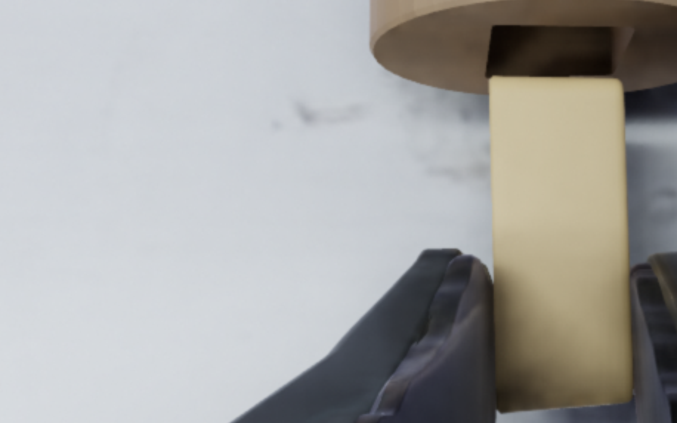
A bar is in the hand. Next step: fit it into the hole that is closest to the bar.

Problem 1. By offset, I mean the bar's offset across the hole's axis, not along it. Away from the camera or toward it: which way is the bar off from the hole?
away

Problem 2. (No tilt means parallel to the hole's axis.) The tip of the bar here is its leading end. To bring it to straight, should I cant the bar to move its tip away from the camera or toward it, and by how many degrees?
Tip away from the camera, 7°
